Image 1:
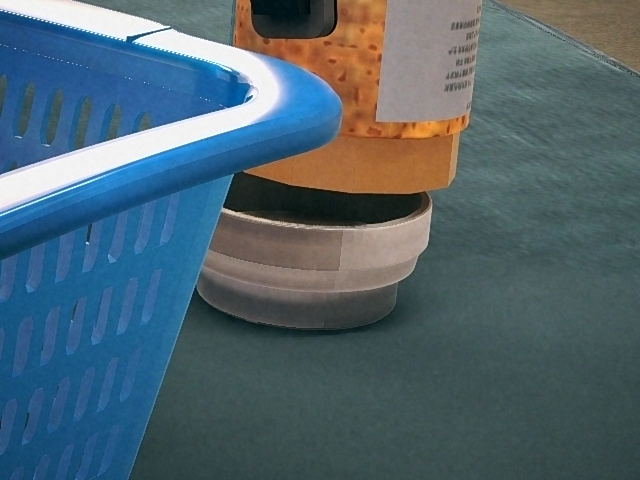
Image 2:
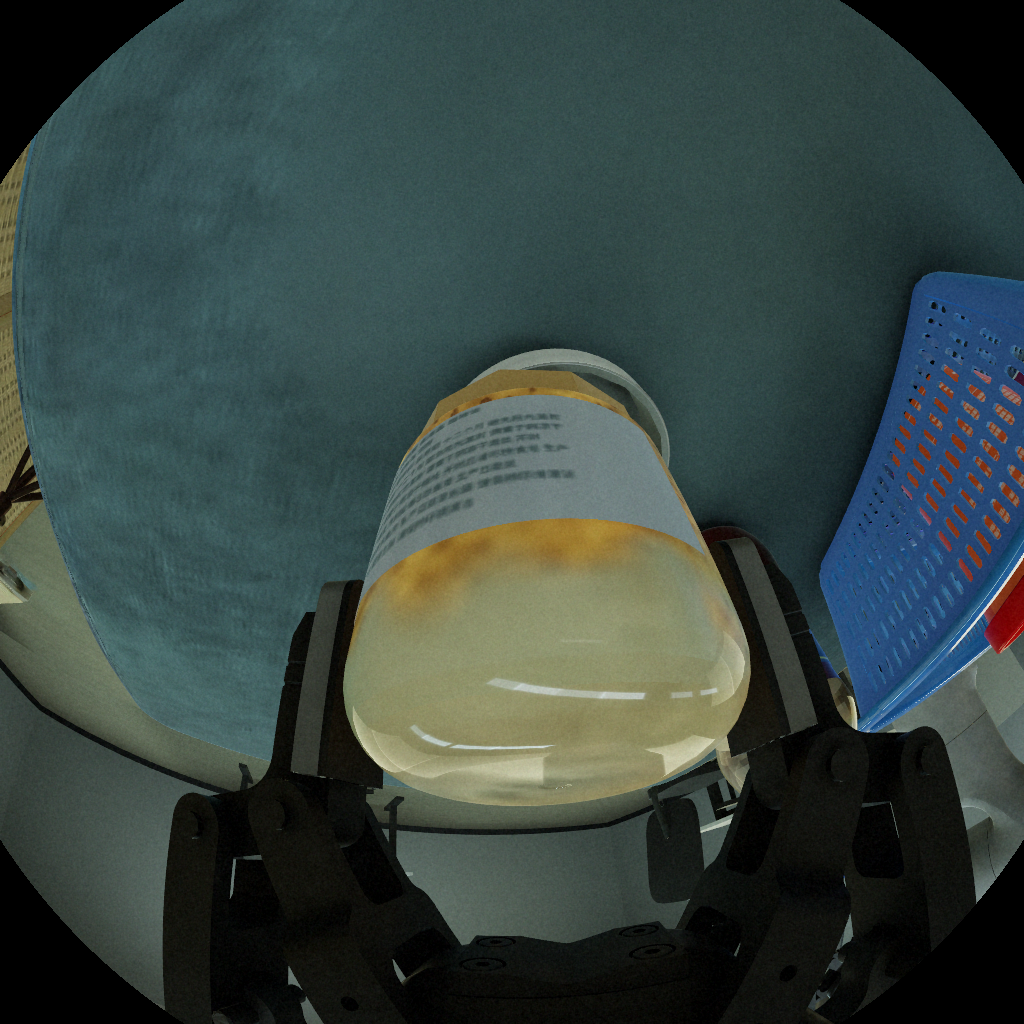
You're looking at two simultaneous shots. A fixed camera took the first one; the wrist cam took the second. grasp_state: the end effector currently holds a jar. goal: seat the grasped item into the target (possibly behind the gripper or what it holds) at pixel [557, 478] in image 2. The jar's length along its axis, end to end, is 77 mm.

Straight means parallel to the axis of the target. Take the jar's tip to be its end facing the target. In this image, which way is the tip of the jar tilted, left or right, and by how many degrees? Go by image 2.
Right, 4 degrees
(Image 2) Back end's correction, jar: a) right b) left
a
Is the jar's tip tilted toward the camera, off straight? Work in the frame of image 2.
Yes.
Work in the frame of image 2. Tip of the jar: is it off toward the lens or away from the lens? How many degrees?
Toward the lens, 2°
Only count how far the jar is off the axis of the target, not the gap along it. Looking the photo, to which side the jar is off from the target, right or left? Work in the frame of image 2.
Left
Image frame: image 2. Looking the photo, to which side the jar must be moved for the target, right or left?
Right
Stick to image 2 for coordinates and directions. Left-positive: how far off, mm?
7.9 mm
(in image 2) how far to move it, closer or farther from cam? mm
farther, 6.9 mm
